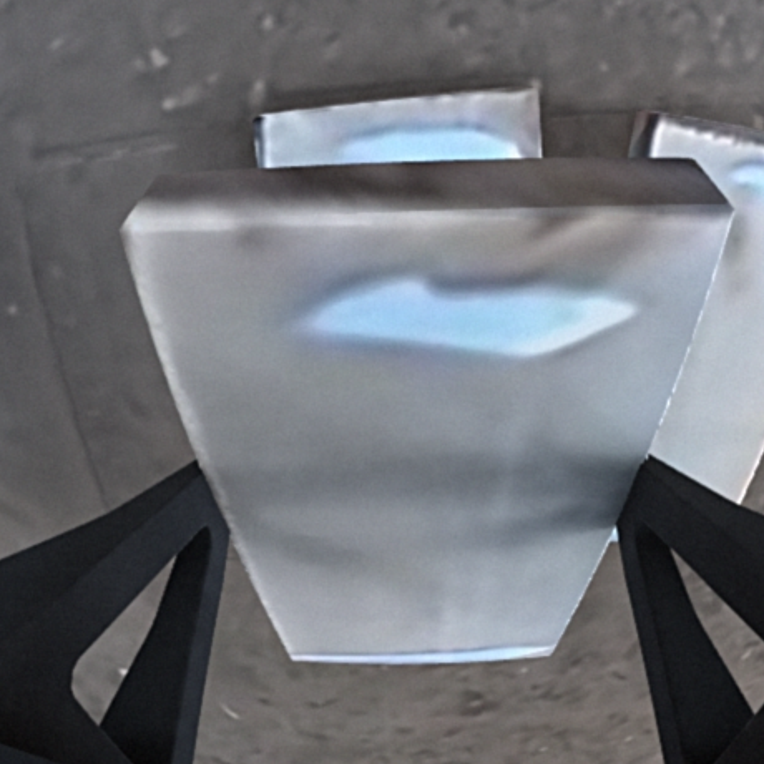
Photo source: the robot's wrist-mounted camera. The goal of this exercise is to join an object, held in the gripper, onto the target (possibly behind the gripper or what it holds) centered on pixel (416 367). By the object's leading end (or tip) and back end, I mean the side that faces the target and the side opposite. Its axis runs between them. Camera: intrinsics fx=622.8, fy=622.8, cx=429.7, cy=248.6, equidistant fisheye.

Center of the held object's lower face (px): (419,490)
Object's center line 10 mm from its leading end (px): (420,530)
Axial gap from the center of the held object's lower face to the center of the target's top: 60.4 mm
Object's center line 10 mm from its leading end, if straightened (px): (420,521)
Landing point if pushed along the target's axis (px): (416,360)

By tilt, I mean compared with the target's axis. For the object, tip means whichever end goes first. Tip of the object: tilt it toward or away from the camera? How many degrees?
Away, 17°

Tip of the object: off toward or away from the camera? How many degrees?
Toward, 17°

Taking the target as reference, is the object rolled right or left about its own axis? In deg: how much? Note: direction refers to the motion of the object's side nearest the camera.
Right, 5°

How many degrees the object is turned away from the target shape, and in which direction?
5° clockwise

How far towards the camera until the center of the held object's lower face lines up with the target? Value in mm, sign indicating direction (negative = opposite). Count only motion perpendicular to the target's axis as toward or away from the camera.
-2.4
